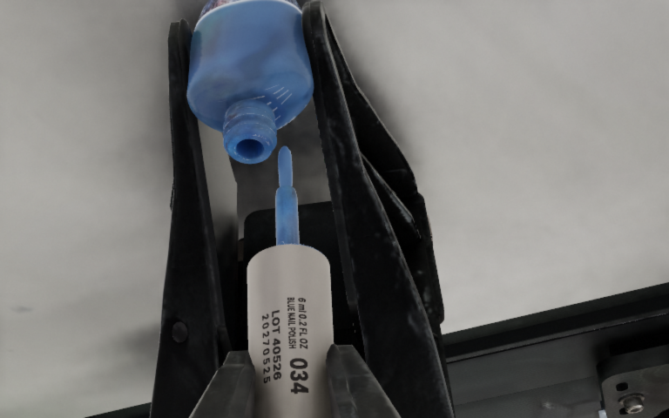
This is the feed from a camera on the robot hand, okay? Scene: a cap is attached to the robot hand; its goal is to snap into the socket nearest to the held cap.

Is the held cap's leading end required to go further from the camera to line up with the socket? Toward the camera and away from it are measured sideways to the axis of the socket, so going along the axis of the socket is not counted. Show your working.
Leading end at [284, 148], socket at [249, 149]
Gap along the axis ≈ 1.7 mm
Pushed straight in, it lands at [284, 142]
Its miss has a component of 5.6 px nearer to the camera
Scale that way ≈ 2.98 px/mm
Offset = 5.6 / 2.98 = 1.9 mm
Final answer: yes
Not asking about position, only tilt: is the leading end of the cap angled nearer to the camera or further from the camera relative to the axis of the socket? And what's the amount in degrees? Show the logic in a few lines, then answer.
If it were straight, the cap would be seen about 46° from end-on
It's seen about 45° from end-on
Its back end leans 46 - 45 = 1° nearer to the camera, so its leading end points further from the camera
Final answer: 1° further
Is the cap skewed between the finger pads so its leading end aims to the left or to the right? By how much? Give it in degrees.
0°
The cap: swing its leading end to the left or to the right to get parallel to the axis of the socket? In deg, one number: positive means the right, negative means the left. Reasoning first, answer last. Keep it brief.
Leading end at [284, 148]
50 mm back along its center line: [290, 336]
If it were straight, that would be at [293, 339]
The difference has a component of 2.7 px to the left
At about 5.31 px/mm, that's 2.7 / 5.31 = 0.5 mm
Its back end leans asin(0.5 / 50) = 1° that way, so its leading end points to the right
Final answer: -1
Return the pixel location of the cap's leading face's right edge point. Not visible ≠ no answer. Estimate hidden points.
[290, 147]
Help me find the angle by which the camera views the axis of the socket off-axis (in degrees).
46
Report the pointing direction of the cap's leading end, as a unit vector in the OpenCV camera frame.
[-0.07, -0.76, 0.64]
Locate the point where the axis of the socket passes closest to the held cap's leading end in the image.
[249, 154]
